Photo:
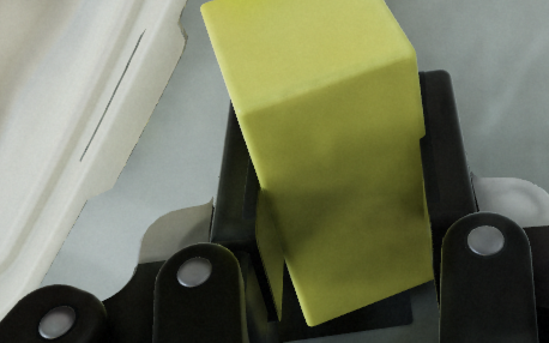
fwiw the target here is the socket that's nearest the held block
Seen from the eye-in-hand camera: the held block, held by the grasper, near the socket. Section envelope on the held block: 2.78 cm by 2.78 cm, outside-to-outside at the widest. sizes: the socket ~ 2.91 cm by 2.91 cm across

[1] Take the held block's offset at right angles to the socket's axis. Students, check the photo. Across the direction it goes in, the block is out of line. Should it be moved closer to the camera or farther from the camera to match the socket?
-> Closer

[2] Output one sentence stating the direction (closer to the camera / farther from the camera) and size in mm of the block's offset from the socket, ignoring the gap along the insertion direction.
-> The block is 2 mm farther from the camera.

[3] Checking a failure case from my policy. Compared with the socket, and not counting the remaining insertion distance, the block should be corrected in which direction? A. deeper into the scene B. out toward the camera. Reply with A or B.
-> B

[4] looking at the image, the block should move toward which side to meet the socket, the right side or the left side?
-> the left side

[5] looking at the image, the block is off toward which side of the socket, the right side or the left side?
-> the right side

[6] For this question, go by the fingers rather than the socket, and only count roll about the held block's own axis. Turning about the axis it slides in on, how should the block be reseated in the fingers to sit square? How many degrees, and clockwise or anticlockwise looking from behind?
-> 17 degrees clockwise

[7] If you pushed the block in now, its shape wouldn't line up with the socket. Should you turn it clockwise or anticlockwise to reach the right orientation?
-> Turn it clockwise.

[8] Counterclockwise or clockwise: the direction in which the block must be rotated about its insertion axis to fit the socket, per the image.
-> clockwise
